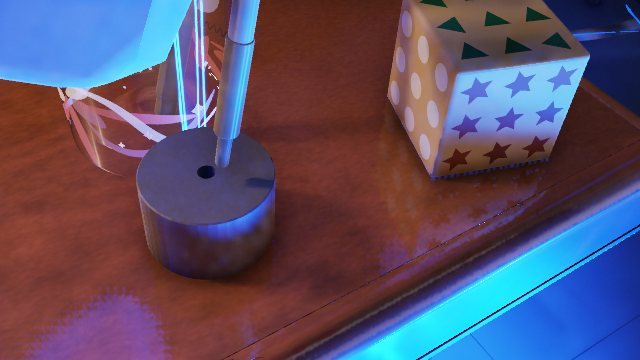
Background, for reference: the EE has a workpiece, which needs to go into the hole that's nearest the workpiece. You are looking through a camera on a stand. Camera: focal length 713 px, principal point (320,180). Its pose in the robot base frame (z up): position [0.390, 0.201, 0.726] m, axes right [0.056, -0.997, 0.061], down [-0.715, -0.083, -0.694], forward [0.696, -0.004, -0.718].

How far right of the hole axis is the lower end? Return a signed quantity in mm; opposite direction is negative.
5
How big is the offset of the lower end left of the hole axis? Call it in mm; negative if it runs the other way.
-5
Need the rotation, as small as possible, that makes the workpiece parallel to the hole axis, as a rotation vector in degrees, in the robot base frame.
[-8, -5, 0]
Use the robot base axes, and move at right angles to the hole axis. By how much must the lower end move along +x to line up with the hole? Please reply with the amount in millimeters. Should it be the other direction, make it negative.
2
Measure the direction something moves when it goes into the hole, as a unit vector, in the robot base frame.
[0.00, 0.00, -1.00]
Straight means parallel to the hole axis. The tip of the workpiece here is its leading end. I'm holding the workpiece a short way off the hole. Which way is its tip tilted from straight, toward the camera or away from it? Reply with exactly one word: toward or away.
toward
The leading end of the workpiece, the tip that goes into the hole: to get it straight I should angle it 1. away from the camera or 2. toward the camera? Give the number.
1
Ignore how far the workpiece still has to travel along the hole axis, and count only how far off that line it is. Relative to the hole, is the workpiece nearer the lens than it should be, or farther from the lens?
Nearer
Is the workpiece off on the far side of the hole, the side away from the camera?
No
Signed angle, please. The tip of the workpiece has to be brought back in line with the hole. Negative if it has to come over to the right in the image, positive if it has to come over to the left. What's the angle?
-9°
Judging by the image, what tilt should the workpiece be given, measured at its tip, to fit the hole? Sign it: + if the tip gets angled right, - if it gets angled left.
9°
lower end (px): (221,163)
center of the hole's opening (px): (206,172)
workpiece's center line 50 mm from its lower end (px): (240,40)
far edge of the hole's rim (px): (206,165)
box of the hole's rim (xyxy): [197, 165, 215, 178]
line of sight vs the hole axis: 45°
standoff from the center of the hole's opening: 7 mm
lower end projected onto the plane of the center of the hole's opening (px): (222,178)
